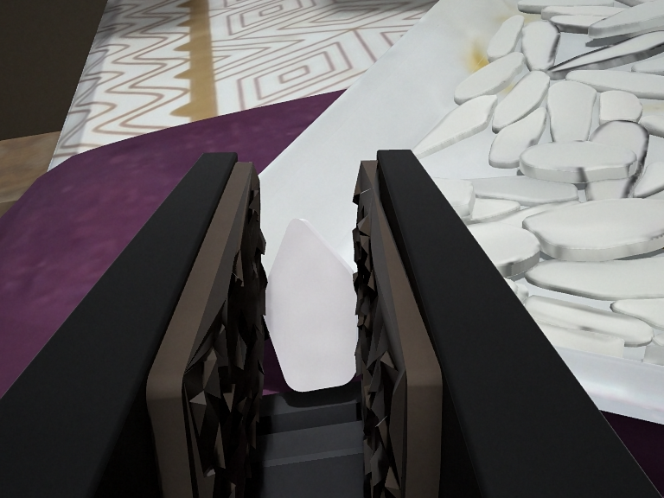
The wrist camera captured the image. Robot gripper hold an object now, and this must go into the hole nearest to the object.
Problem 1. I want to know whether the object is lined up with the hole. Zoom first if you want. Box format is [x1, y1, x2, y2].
[190, 130, 540, 480]
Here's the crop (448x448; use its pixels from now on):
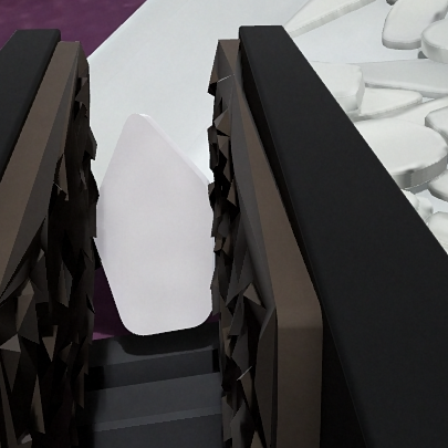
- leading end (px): (171, 328)
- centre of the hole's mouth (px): (145, 370)
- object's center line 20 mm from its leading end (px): (143, 126)
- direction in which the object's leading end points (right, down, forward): [0.14, 0.99, 0.00]
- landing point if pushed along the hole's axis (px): (175, 352)
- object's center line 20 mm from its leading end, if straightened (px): (139, 127)
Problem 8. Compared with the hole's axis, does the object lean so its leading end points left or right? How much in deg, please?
left, 1°
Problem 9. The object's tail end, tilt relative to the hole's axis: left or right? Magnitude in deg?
right, 1°
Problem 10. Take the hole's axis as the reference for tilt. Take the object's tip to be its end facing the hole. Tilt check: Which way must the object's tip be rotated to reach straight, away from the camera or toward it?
The tip must be rotated 7° away from the camera.
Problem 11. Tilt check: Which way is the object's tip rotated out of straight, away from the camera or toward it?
The tip is rotated 7° toward the camera.
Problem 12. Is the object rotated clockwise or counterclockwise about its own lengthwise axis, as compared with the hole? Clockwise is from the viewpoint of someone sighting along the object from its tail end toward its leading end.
clockwise
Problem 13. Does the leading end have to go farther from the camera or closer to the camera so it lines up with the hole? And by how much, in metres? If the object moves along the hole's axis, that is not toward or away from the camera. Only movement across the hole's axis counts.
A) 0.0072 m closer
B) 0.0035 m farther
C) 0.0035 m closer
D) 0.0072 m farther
C
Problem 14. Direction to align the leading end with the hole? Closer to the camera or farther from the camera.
closer
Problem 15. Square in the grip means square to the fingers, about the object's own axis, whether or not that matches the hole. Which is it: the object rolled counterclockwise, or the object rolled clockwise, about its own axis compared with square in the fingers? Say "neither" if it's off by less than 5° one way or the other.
clockwise
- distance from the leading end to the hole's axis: 0.0047 m
